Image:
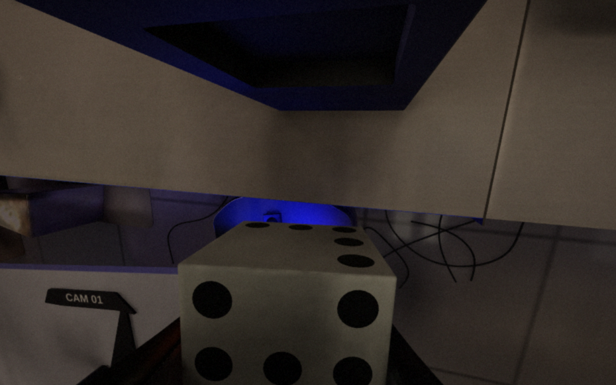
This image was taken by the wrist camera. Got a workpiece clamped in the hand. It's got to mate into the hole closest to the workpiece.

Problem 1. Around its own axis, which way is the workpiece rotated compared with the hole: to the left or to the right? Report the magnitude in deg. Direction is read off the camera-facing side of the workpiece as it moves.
right, 11°

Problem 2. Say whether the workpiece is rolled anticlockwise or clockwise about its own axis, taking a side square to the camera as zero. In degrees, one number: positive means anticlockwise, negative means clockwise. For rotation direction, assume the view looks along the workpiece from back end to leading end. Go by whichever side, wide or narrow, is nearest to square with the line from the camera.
5

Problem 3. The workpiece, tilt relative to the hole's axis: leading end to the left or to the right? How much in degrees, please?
right, 1°

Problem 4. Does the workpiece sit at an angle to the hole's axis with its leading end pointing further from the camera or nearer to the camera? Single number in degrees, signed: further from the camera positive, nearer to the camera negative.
4

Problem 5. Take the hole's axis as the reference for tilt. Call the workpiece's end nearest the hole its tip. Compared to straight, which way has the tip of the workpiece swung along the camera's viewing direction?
Away from the camera

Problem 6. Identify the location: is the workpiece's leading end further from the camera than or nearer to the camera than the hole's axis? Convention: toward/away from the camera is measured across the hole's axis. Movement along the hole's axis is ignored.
nearer

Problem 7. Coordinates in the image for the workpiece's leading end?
(296, 239)

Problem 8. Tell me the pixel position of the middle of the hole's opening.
(300, 64)

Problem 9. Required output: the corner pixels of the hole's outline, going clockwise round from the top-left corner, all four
(139, 27), (417, 2), (393, 84), (255, 88)

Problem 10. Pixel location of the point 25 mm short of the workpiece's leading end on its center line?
(294, 301)

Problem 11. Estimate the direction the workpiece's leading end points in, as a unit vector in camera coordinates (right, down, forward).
[0.04, -0.98, -0.17]

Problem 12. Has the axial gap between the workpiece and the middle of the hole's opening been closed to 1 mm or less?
no

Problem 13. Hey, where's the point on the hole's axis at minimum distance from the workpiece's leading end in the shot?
(297, 233)
